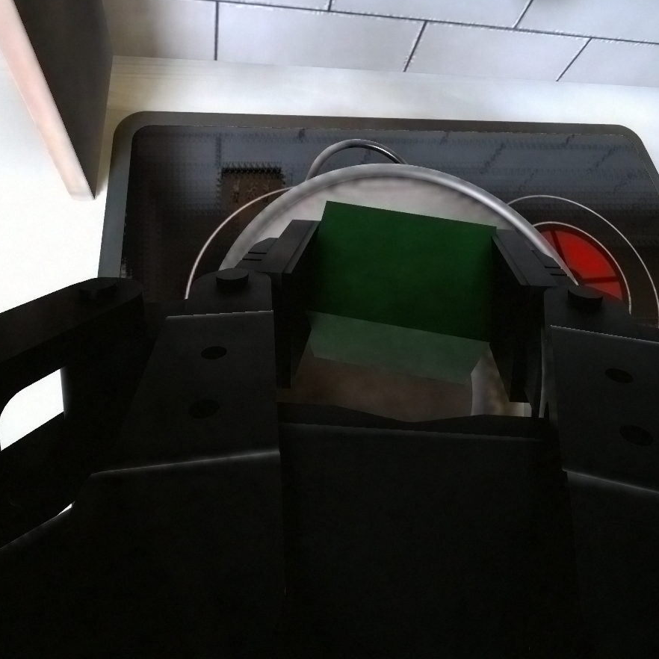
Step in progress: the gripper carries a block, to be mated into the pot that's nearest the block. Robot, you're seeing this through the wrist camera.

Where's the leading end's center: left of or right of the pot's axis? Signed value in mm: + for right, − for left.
-10.2
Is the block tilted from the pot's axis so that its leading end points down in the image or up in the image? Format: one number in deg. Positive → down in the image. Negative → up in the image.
2
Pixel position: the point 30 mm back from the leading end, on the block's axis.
(400, 276)
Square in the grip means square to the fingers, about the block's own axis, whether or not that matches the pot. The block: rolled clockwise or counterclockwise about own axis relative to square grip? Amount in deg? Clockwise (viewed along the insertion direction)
Clockwise, 7°
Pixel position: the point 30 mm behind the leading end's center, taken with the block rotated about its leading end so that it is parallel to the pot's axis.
(434, 281)
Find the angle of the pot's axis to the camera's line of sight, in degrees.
24°
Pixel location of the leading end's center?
(396, 321)
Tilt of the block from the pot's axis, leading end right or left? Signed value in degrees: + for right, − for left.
15
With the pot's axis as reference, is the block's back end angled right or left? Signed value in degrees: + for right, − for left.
-15
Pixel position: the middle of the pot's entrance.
(420, 341)
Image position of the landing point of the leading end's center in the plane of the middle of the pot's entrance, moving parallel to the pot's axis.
(386, 331)
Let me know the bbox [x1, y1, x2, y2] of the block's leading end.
[314, 265, 471, 384]
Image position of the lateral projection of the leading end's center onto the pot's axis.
(432, 331)
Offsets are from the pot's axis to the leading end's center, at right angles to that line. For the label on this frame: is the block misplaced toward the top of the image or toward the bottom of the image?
Top
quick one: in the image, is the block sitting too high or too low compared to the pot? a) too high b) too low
a
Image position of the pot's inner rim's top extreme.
(412, 171)
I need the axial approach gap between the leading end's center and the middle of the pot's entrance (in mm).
9.7 mm
